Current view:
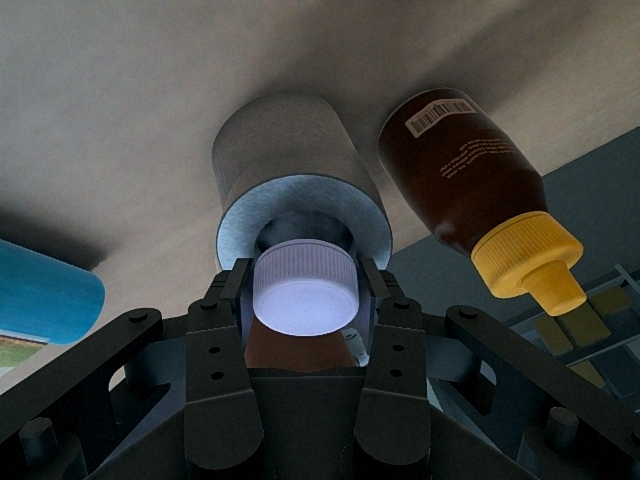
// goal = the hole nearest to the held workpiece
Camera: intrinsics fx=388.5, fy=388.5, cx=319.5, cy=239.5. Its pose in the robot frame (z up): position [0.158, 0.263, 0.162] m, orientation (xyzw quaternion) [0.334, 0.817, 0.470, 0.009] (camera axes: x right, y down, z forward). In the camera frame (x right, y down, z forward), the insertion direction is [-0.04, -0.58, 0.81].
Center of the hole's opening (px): (305, 253)
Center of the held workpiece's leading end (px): (305, 271)
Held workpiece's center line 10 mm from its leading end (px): (305, 291)
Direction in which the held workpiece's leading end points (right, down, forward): [-0.03, -0.73, 0.69]
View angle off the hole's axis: 38 degrees
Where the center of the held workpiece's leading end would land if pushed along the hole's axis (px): (305, 261)

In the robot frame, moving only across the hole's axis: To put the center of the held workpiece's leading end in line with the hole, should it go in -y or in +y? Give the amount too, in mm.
3.2 mm -y

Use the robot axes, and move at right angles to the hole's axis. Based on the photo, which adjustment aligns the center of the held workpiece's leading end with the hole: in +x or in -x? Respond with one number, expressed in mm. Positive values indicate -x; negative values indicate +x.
3.0

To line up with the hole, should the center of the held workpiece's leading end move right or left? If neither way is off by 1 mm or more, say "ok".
ok

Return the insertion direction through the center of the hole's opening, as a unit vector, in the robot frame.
[-0.01, 0.40, -0.92]

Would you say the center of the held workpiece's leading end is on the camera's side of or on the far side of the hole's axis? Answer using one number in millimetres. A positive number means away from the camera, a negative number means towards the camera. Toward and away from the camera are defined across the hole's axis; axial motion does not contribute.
4.6

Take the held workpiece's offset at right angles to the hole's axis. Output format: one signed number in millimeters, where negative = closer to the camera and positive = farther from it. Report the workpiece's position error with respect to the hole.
4.6

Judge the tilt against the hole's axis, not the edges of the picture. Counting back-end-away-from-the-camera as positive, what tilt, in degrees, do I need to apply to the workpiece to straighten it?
-11 degrees
